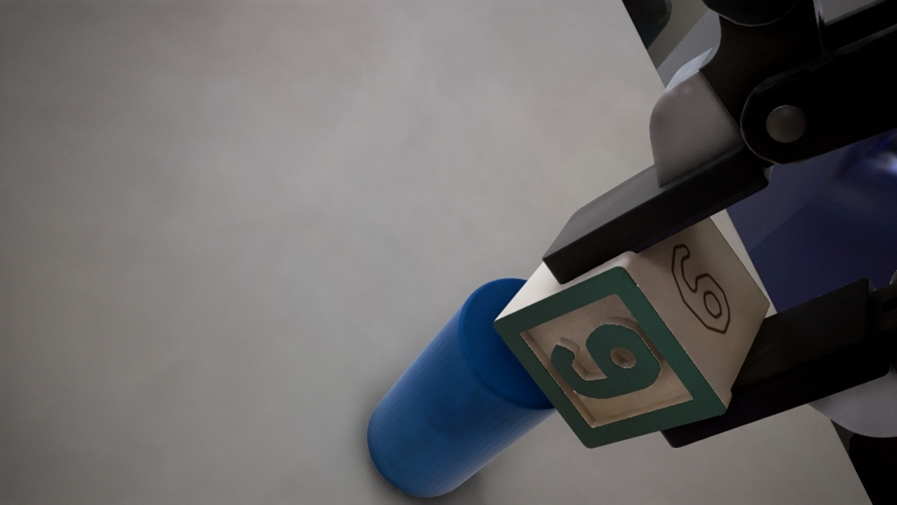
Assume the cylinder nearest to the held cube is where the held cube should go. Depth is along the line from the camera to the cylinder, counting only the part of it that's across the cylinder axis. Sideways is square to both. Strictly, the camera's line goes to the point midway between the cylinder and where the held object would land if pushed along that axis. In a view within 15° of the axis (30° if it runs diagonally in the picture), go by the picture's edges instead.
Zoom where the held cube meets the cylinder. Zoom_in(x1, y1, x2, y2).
zoom_in(410, 45, 870, 505)
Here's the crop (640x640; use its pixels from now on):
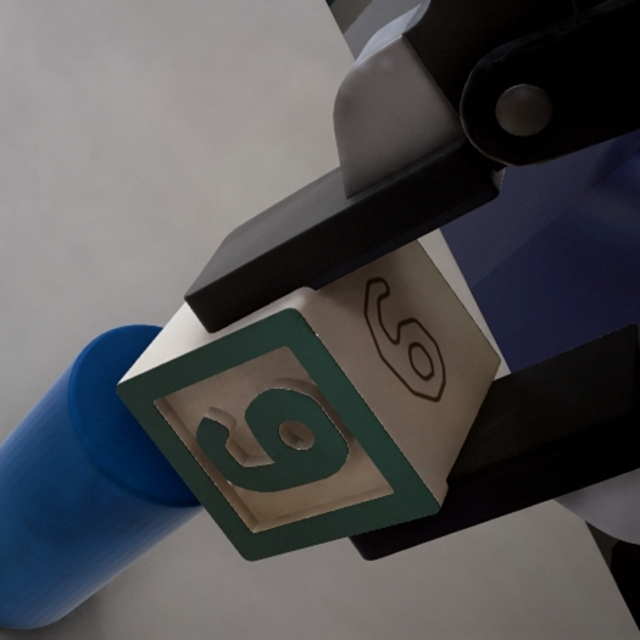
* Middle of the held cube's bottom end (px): (226, 408)
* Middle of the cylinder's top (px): (165, 409)
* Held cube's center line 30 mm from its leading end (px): (409, 339)
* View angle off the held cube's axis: 51°
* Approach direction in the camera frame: [-0.37, 0.50, 0.78]
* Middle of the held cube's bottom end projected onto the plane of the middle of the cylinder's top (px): (200, 431)

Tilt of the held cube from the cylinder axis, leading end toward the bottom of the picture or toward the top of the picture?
Up

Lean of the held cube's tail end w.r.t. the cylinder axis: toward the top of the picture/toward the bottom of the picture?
Down

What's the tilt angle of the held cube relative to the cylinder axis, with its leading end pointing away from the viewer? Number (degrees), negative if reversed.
-9

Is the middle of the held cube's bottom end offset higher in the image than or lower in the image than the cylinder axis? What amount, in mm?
Lower, 6 mm

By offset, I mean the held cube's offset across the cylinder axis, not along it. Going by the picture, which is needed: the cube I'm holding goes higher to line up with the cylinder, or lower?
higher

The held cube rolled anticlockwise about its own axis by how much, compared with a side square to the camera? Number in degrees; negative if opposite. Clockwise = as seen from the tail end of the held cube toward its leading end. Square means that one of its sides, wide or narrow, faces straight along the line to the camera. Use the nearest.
23

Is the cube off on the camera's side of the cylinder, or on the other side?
the other side

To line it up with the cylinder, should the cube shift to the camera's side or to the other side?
the camera's side

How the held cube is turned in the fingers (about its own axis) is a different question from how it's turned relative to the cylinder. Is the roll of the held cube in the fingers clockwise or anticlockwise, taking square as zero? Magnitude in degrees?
Anticlockwise, 2°
